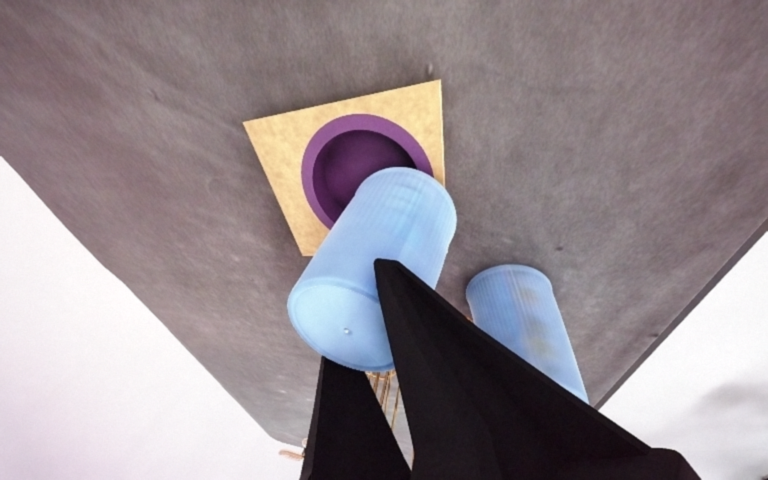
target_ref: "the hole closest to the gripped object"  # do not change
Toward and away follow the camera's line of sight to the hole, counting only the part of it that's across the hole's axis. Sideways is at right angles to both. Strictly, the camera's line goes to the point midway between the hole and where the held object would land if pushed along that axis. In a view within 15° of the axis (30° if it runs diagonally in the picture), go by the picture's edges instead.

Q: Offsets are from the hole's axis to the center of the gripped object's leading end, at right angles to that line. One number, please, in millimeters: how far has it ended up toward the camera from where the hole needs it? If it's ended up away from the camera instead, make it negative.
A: -7 mm
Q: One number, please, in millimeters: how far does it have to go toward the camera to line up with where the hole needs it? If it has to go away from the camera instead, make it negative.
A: +7 mm
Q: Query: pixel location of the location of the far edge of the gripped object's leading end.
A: [381, 256]
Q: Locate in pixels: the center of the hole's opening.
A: [365, 190]
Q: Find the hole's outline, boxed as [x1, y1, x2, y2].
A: [312, 130, 421, 237]
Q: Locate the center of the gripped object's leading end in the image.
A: [401, 220]
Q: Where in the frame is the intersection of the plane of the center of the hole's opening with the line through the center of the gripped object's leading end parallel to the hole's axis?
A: [402, 217]
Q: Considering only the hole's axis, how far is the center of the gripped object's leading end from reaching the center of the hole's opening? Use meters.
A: 0.004 m
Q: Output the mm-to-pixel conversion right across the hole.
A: 1.3
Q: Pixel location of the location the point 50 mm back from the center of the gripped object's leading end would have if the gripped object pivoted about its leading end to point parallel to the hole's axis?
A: [390, 258]
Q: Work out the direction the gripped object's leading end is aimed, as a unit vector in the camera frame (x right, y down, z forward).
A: [0.27, -0.51, 0.82]
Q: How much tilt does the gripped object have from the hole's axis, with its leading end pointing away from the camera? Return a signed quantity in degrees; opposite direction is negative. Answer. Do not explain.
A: 0
